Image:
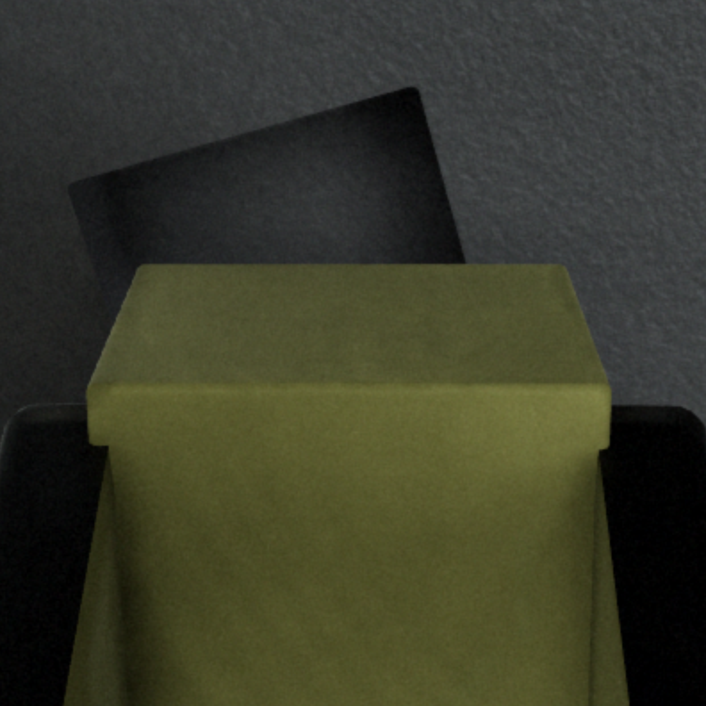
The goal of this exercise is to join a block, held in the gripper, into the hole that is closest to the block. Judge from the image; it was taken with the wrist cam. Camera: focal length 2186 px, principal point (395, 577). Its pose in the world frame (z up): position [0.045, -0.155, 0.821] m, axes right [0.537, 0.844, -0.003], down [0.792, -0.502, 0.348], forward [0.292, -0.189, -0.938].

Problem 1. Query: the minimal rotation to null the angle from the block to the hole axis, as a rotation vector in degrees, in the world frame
[0, -2, 0]
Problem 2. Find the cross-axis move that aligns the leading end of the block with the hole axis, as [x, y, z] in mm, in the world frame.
[-5.5, -3.9, 0.0]
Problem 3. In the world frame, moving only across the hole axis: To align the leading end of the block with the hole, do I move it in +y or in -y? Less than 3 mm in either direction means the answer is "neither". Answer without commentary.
-y
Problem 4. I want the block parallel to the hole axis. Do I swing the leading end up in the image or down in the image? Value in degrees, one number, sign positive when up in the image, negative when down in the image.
-1
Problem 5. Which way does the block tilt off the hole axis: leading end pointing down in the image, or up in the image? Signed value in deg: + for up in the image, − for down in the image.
+1
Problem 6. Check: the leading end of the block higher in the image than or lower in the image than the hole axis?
Lower
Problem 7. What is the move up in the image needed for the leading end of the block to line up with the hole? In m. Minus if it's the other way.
+0.0025
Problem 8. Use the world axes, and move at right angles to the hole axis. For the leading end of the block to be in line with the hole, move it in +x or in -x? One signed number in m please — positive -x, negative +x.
+0.0055
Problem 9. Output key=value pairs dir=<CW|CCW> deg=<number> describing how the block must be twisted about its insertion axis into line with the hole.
dir=CCW deg=16
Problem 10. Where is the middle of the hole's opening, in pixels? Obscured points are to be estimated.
(292, 308)
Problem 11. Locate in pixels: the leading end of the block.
(353, 466)
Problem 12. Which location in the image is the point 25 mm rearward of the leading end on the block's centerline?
(350, 598)
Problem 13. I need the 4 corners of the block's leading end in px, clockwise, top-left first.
(137, 262), (568, 262), (555, 656), (153, 656)
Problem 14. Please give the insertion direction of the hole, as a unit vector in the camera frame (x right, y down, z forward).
[0.00, -0.35, 0.94]
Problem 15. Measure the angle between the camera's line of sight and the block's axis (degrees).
19 degrees
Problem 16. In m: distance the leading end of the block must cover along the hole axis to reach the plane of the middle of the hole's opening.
Hard to tell when looking along the axis: probably 0.0330 to 0.0540 m. A side view would help.
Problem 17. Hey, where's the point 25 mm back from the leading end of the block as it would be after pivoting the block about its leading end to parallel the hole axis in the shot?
(345, 589)
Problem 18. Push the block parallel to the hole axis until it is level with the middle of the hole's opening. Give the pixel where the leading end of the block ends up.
(363, 336)
